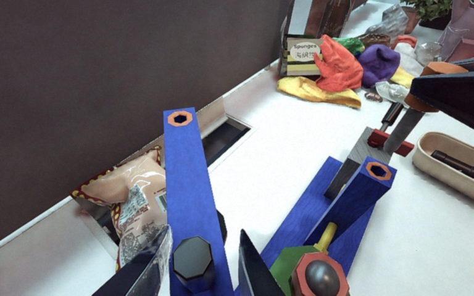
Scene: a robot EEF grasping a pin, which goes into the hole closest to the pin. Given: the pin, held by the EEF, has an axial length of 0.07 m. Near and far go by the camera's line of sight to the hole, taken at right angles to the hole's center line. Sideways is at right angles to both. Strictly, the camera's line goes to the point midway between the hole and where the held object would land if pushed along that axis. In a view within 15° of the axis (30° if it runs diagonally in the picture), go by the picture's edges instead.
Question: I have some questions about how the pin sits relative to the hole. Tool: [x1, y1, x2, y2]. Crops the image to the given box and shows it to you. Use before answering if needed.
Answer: [330, 120, 430, 220]
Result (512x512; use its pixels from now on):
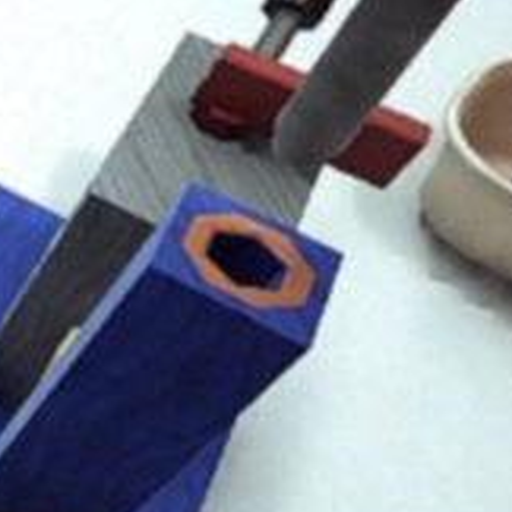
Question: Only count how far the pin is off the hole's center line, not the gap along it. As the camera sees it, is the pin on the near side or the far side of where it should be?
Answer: the far side
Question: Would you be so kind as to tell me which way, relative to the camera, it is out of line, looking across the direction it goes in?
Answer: Away from the camera
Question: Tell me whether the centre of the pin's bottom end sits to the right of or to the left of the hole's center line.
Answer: left
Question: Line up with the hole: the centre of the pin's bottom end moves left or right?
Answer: right
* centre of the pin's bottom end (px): (293, 155)
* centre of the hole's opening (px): (247, 258)
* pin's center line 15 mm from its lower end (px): (344, 86)
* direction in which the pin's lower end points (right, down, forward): [0.00, 0.72, 0.70]
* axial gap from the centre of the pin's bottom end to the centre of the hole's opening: 21.1 mm
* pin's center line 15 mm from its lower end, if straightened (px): (349, 89)
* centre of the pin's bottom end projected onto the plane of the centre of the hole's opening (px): (226, 235)
